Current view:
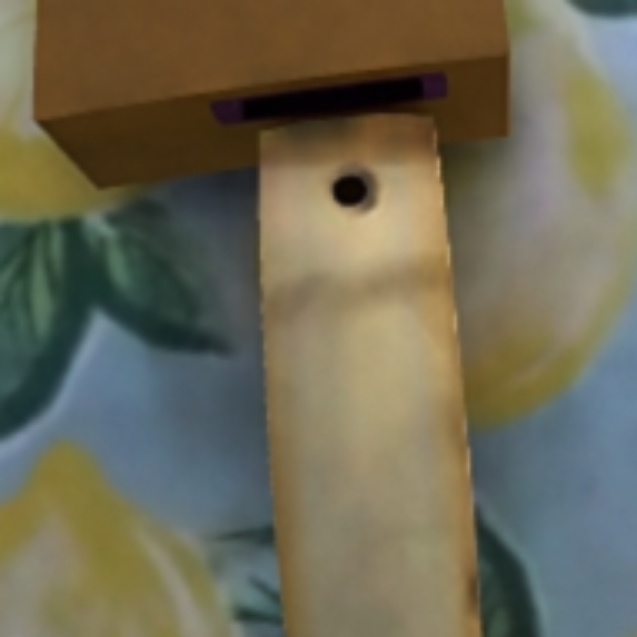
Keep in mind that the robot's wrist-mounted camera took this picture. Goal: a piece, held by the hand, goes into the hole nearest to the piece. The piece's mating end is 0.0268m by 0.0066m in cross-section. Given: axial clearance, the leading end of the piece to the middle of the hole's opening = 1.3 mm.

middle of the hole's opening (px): [329, 99]
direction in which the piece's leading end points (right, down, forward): [-0.10, -0.97, 0.22]
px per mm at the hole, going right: 6.9
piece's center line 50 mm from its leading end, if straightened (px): [369, 451]
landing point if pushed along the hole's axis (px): [342, 115]
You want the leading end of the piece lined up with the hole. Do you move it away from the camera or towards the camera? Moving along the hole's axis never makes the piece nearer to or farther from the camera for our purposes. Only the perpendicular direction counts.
towards
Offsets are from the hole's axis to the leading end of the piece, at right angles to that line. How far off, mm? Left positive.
-1.7 mm
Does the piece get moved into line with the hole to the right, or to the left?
left
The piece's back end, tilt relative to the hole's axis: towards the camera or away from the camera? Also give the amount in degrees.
towards, 4°
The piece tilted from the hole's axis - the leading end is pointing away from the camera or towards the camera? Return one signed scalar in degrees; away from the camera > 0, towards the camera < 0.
4
